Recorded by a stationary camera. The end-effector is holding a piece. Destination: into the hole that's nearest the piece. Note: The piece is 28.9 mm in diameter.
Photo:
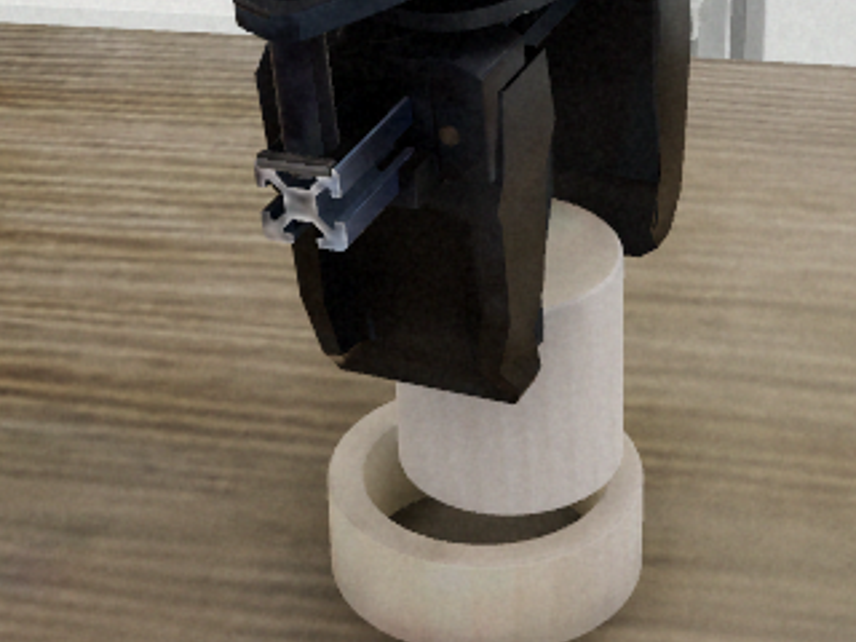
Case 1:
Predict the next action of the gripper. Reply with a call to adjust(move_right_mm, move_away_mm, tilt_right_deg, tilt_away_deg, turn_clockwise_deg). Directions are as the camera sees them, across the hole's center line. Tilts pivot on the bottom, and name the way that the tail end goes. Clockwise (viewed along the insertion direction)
adjust(-3.3, 1.2, 1, 0, 0)

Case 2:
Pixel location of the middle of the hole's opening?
(485,468)

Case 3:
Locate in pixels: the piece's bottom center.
(510,449)

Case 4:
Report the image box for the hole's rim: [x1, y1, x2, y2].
[363, 398, 608, 542]

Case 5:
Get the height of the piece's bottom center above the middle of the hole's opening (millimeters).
4 mm

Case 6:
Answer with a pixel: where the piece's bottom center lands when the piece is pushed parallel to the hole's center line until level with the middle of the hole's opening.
(510,473)

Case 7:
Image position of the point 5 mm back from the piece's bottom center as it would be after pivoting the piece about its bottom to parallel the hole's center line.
(510,417)
